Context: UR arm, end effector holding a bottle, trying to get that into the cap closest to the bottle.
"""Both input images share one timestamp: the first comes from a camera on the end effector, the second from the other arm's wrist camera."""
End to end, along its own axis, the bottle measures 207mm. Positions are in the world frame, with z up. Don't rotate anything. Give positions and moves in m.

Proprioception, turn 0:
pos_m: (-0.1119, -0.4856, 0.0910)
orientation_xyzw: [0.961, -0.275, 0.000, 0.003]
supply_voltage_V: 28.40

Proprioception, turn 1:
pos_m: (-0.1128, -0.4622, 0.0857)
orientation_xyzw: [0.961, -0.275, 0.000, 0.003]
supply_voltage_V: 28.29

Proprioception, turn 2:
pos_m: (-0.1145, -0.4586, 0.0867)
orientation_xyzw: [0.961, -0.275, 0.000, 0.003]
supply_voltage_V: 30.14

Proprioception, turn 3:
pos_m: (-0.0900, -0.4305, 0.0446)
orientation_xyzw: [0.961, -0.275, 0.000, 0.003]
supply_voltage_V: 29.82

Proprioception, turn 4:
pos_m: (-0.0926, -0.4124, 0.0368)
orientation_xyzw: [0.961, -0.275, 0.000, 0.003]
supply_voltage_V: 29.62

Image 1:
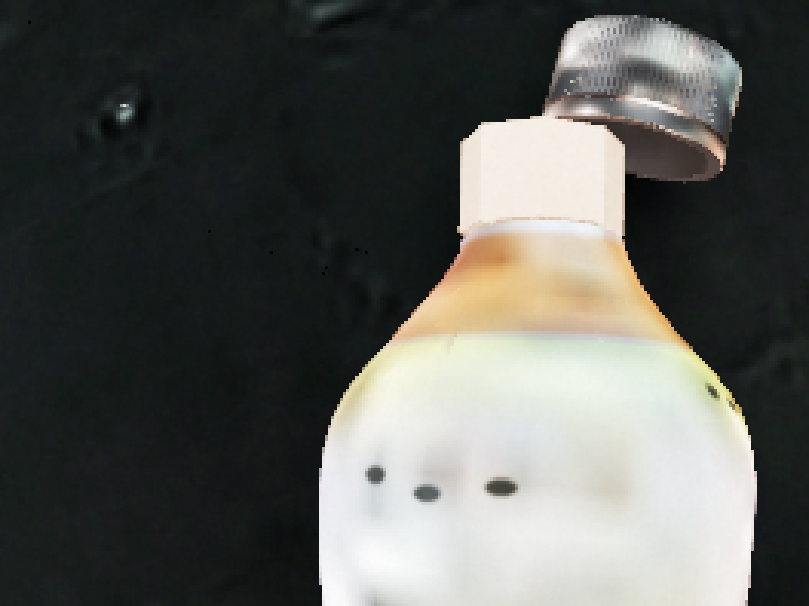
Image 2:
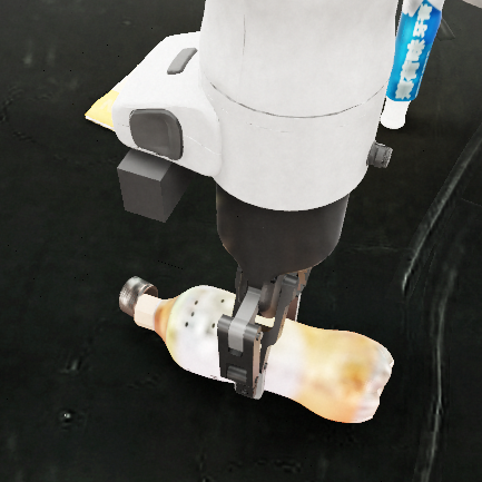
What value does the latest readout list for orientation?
[0.961, -0.275, 0.000, 0.003]
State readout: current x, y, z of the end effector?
(-0.0926, -0.4124, 0.0368)
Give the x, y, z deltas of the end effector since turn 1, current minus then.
(0.0202, 0.0498, -0.0489)
